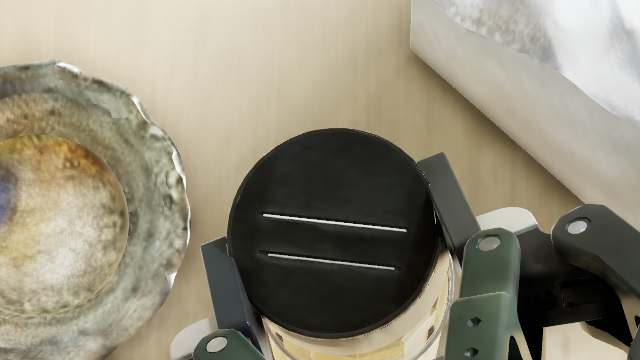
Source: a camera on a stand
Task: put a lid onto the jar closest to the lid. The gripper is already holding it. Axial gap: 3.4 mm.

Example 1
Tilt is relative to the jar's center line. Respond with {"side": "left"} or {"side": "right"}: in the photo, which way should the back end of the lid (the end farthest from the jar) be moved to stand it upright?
{"side": "right"}

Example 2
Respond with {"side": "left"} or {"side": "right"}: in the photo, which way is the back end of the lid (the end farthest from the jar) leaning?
{"side": "left"}

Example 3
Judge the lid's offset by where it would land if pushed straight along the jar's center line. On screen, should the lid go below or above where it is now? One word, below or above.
below

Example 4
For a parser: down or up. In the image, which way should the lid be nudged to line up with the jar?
down
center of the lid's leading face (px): (344, 250)
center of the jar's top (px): (353, 267)
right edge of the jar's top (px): (446, 267)
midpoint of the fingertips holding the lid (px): (333, 224)
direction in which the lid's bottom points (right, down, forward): [0.14, 0.26, 0.96]
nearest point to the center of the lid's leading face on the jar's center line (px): (353, 264)
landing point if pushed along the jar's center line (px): (344, 254)
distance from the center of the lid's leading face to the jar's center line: 0.0040 m
